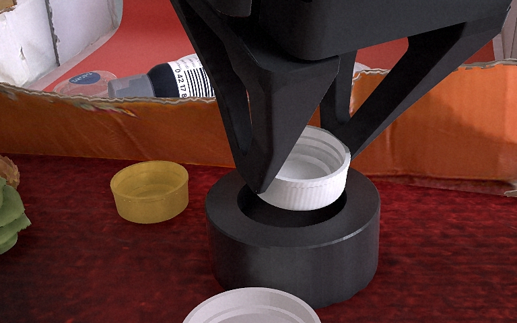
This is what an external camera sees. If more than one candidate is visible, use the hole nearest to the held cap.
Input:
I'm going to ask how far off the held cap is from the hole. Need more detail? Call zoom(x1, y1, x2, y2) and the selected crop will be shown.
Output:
zoom(190, 73, 440, 323)
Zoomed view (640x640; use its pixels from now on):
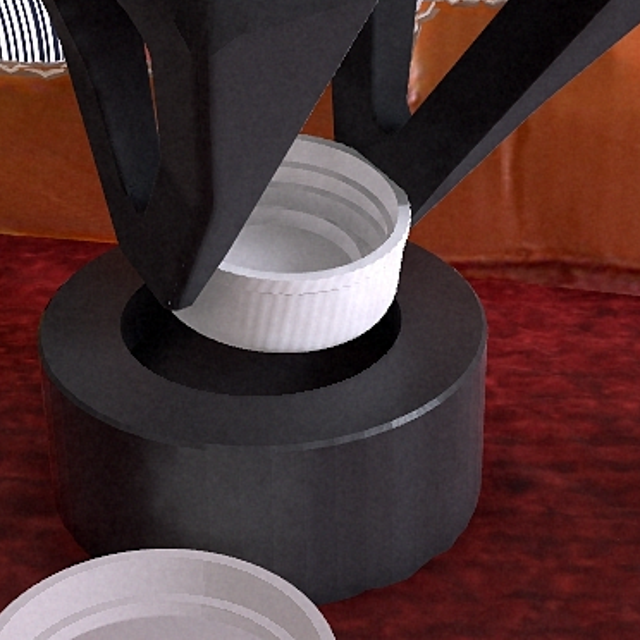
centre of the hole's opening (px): (260, 317)
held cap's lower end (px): (274, 282)
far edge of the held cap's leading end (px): (272, 213)
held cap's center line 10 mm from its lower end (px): (278, 223)
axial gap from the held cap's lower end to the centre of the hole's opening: 3.0 mm
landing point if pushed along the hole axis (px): (274, 300)
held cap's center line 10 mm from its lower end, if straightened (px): (272, 218)

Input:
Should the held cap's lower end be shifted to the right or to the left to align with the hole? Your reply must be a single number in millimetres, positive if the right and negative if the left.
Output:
-2.1

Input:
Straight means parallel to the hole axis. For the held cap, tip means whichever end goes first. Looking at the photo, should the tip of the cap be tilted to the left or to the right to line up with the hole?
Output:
To the right.

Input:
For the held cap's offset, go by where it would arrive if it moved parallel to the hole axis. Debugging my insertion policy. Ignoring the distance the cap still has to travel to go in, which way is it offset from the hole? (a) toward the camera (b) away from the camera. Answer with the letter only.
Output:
b

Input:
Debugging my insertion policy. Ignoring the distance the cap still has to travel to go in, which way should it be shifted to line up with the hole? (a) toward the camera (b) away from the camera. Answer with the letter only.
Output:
a

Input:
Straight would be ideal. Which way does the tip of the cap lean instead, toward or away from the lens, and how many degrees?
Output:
Away from the lens, 7°

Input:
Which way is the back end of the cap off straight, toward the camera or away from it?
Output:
Toward the camera, by 7°.
